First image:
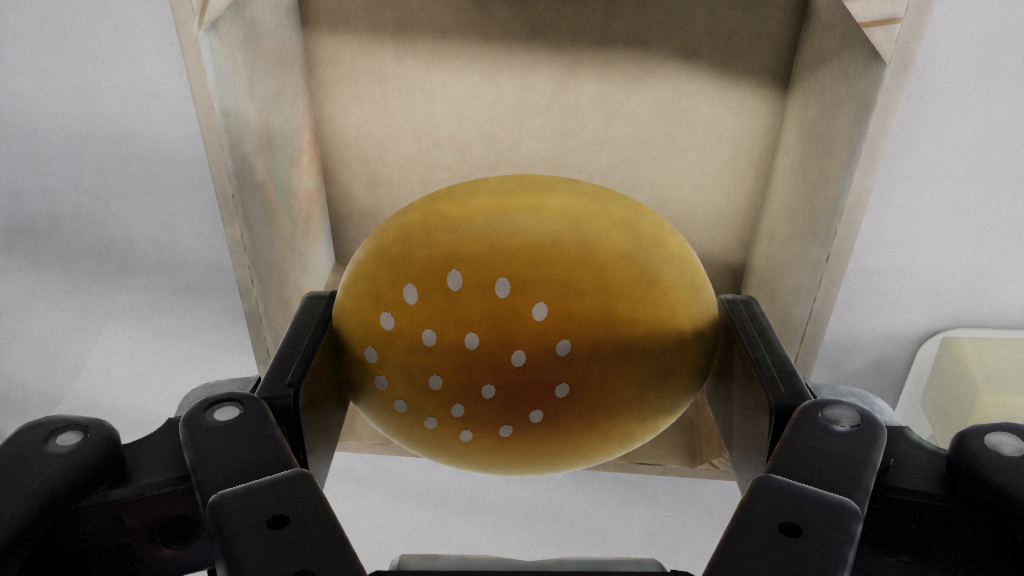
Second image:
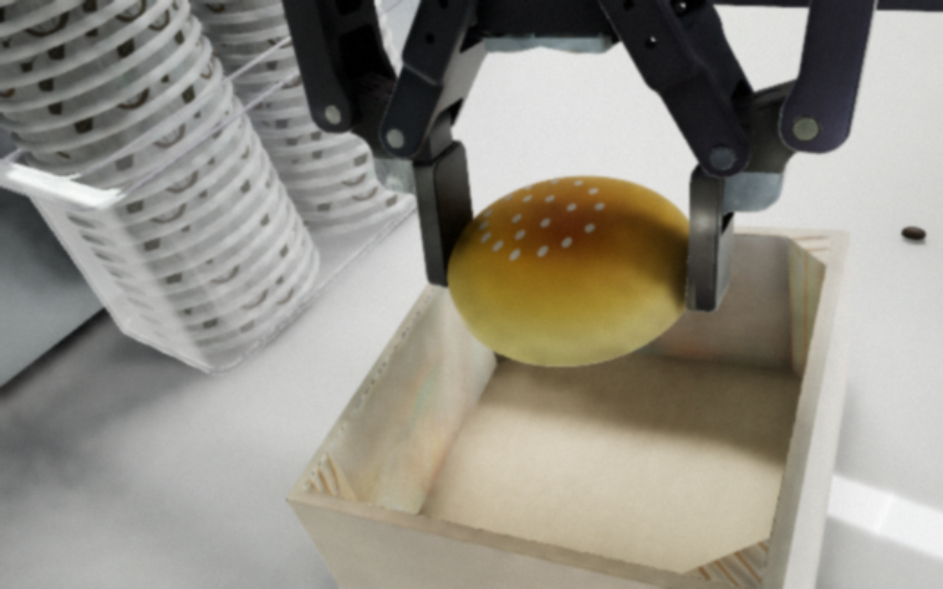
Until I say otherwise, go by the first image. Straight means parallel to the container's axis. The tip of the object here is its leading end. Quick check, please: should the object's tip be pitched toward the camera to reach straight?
No
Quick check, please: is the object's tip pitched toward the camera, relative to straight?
Yes
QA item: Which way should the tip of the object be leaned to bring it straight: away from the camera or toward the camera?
The tip should be leaned 2° away from the camera.
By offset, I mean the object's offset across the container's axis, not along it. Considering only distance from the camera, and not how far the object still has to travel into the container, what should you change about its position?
Move it farther from the camera
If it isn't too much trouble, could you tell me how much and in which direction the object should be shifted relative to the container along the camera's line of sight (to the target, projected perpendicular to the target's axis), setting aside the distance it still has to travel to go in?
6.2 mm away from the camera
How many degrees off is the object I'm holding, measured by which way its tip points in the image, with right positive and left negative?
-5°
